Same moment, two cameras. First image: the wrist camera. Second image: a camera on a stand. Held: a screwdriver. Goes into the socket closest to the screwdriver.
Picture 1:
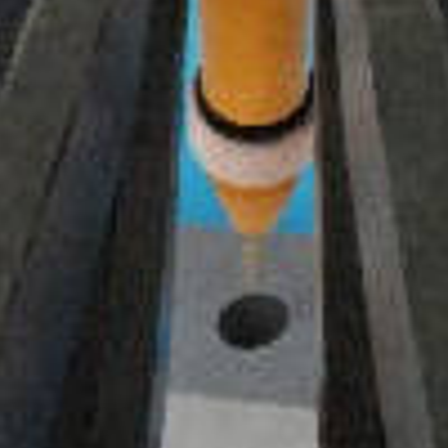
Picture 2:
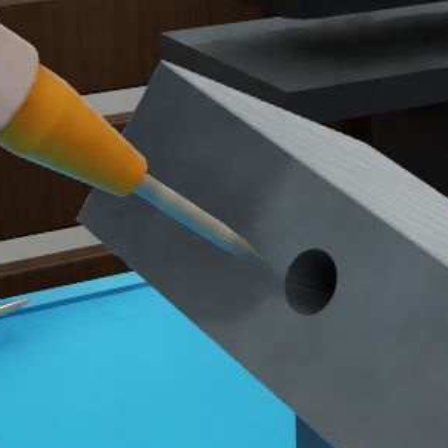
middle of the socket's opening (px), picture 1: (252, 321)
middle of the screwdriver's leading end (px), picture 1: (253, 287)
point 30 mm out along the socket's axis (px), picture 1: (179, 141)
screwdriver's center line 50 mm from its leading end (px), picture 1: (254, 37)
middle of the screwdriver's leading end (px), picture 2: (260, 260)
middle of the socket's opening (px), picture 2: (310, 281)
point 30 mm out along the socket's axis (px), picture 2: (107, 224)
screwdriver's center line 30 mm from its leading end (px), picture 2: (37, 116)
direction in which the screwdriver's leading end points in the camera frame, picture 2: [0.65, 0.49, 0.58]
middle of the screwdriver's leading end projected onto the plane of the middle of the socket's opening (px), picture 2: (301, 272)
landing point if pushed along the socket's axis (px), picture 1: (268, 324)

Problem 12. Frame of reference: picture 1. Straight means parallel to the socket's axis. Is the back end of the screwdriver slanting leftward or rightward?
It slants rightward.

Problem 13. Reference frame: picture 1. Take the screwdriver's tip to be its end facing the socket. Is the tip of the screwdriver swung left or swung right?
It's swung left.

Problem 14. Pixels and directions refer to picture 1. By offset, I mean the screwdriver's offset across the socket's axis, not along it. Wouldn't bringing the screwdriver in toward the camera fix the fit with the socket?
No

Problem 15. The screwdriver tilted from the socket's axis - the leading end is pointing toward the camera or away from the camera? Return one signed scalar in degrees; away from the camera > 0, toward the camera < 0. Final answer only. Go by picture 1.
17.0

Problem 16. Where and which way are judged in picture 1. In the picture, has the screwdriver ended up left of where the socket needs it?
No

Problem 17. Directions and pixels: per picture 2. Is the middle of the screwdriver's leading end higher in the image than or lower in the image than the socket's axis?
higher

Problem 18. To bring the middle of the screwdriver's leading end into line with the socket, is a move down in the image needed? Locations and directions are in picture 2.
yes

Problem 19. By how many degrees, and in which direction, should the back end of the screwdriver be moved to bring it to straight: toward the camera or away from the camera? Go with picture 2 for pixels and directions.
12.3°, toward the camera
